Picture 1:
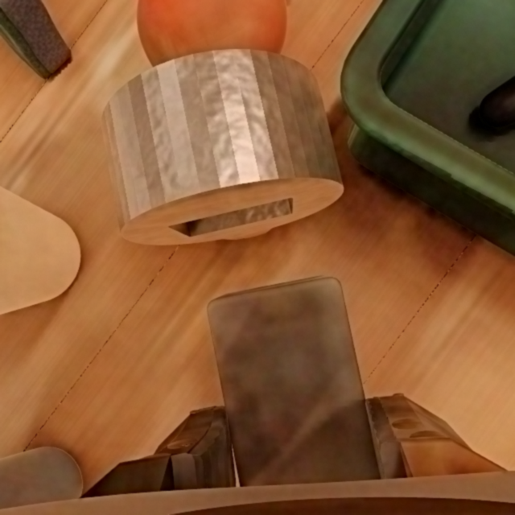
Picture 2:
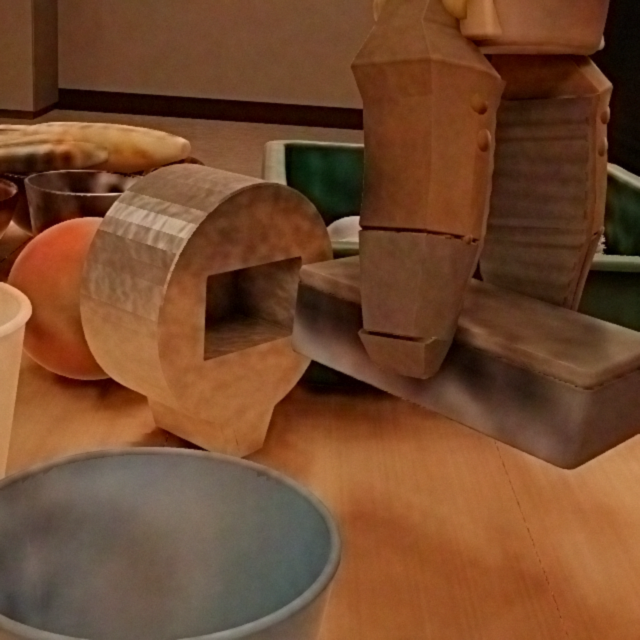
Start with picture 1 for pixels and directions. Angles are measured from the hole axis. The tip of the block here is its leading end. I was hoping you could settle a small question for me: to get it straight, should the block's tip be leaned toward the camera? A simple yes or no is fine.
No
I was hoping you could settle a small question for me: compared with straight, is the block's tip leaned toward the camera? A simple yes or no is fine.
Yes
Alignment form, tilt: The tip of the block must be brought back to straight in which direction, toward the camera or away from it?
The tip must be brought back 3° away from the camera.
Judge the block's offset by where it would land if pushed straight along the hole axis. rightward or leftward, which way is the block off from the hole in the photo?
rightward
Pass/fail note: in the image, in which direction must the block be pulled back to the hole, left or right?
Left
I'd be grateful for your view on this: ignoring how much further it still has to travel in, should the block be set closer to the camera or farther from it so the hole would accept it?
farther
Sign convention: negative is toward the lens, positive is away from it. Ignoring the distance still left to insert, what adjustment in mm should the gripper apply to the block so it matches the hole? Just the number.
11.6
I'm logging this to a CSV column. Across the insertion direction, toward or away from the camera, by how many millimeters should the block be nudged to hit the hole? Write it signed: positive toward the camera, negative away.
-11.6
